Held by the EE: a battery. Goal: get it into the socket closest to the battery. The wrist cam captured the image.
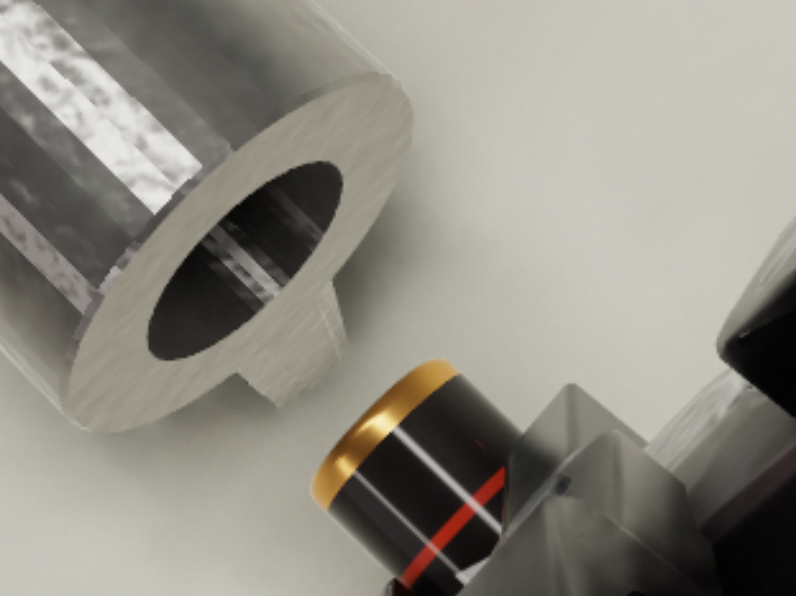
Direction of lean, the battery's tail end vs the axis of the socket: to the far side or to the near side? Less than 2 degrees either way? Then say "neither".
far side
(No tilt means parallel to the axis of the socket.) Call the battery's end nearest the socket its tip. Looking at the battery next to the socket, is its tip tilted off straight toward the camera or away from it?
Its tip is tilted off toward the camera.
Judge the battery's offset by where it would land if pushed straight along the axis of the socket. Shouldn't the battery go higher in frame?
Yes
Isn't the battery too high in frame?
No
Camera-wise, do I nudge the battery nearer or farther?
farther
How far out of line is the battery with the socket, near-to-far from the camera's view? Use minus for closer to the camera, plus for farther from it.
-2 mm
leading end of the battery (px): (372, 421)
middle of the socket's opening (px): (246, 262)
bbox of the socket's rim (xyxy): [147, 162, 342, 360]
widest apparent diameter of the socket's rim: 263 px
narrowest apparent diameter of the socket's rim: 93 px
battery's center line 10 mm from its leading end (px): (472, 518)
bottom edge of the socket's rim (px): (152, 358)
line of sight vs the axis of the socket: 70 degrees
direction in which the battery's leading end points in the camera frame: [-0.71, -0.69, 0.10]
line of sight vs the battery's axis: 82 degrees
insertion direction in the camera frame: [-0.69, -0.68, 0.22]
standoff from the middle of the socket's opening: 16 mm
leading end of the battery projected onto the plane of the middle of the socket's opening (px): (222, 273)
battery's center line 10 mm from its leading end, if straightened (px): (469, 517)
